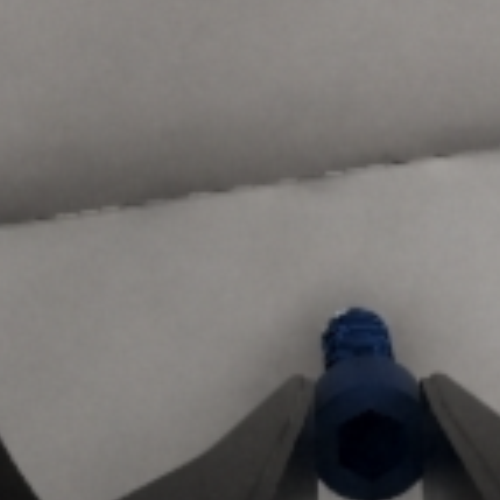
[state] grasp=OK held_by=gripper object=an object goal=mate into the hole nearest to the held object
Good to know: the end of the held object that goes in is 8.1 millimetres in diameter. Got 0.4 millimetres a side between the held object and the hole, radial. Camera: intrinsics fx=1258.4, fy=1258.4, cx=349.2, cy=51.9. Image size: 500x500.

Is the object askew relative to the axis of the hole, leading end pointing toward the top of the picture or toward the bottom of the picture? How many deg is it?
up, 18°
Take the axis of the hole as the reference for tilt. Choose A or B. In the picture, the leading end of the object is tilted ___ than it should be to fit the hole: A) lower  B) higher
B
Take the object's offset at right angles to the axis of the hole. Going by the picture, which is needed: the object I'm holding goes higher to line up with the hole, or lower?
lower
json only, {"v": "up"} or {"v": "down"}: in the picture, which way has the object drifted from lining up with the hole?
{"v": "up"}
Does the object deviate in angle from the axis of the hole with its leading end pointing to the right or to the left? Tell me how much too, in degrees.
left, 2°
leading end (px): (356,339)
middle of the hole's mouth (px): (355,343)
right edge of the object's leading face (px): (390,339)
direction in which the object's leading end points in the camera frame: [-0.05, -0.14, 0.99]
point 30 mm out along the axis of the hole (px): (361,358)
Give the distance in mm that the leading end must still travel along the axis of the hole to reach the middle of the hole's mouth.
Hard to tell when looking along the axis: about 4 to 22 mm. A look from the side would help.
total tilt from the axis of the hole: 18°
